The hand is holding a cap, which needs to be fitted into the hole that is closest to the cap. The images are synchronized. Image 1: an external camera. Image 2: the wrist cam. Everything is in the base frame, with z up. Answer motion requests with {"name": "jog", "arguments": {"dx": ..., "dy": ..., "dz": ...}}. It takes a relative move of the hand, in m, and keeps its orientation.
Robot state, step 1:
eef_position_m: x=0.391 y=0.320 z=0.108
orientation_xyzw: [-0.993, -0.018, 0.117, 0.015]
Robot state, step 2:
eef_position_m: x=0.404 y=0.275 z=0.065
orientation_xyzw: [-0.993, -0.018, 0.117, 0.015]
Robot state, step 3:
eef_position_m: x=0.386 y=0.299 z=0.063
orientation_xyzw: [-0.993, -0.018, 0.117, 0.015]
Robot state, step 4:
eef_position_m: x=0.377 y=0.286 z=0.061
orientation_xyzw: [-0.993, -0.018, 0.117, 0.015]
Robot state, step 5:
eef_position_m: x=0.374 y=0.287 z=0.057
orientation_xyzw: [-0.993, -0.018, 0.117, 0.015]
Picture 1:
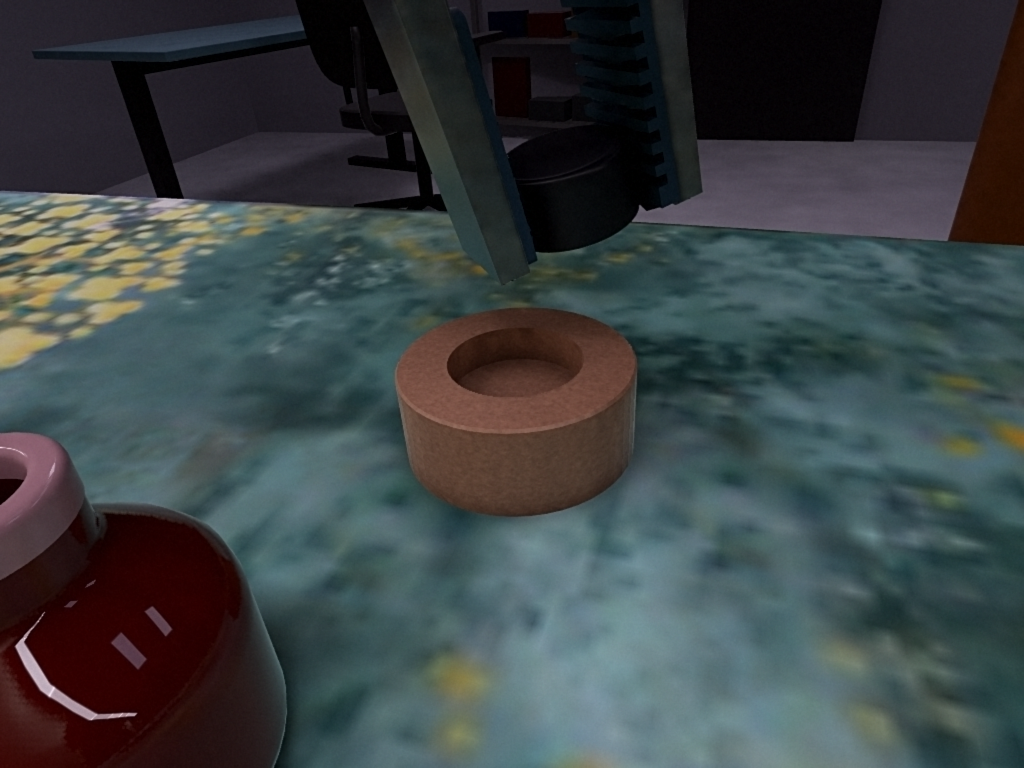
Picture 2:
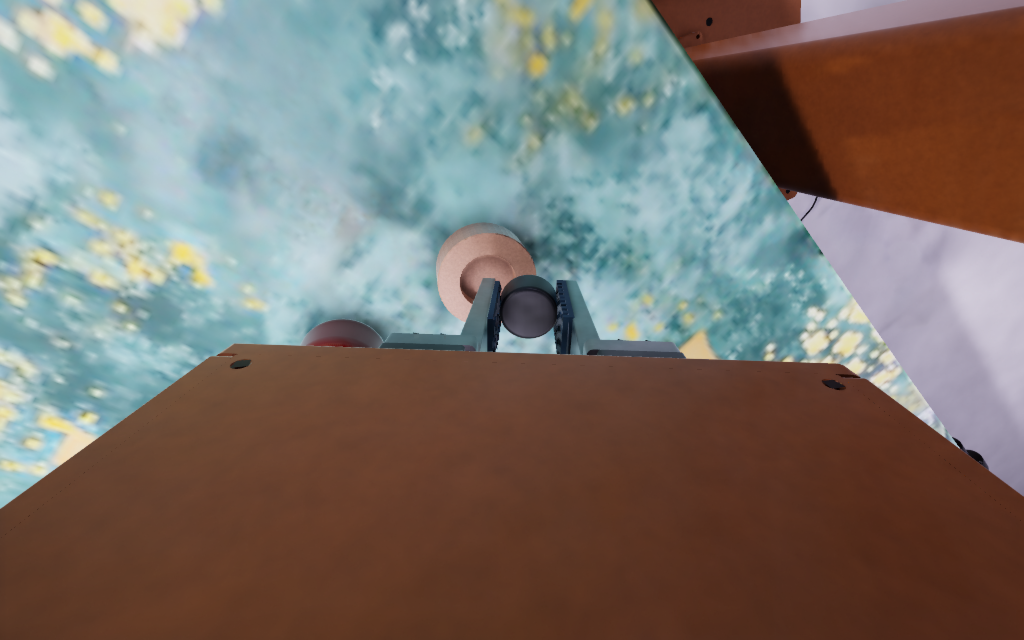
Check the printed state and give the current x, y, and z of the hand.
x=0.374 y=0.287 z=0.057
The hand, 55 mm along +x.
{"name": "jog", "arguments": {"dx": 0.055, "dy": 0.000, "dz": 0.000}}
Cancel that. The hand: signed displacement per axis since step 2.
x=-0.030 y=0.012 z=-0.008
